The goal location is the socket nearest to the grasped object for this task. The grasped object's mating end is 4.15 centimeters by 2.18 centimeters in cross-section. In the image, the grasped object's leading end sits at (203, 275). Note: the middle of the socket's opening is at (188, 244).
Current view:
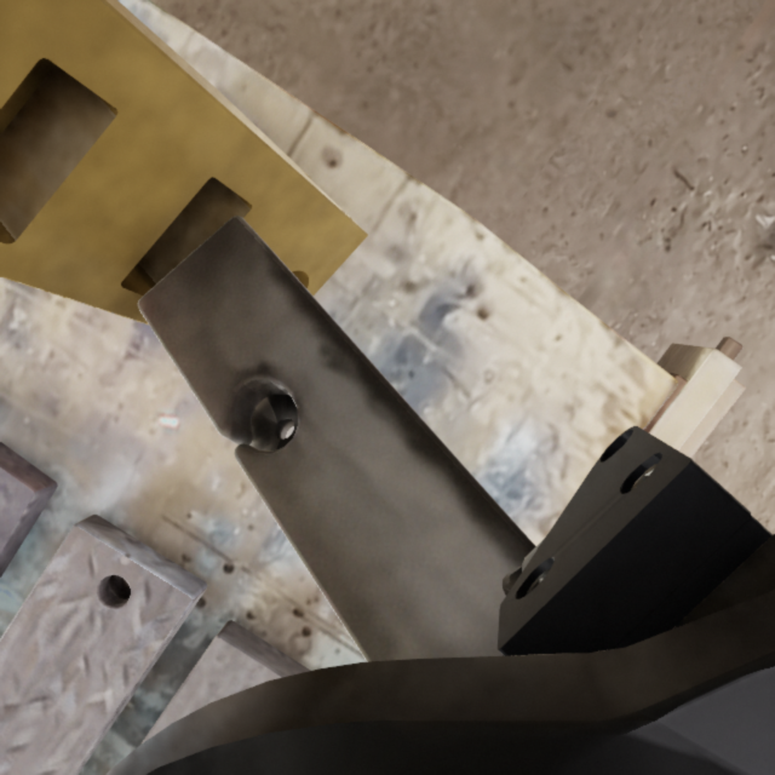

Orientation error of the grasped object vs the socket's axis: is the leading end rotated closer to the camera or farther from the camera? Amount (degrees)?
11° farther

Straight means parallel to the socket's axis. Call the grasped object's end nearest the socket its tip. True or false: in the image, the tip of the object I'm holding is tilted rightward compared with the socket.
True

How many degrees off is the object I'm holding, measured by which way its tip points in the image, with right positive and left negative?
3°

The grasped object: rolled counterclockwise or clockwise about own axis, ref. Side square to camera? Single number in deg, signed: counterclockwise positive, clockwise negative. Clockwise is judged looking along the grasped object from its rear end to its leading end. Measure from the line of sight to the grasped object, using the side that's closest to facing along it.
8

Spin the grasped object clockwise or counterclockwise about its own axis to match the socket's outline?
Counterclockwise

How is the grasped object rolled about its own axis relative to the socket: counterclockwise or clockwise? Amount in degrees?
8° clockwise

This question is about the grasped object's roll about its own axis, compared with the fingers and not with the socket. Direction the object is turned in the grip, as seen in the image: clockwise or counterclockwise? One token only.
clockwise
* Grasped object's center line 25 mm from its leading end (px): (240, 323)
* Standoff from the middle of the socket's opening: 11.6 mm
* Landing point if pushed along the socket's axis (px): (182, 251)
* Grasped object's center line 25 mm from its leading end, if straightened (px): (250, 328)
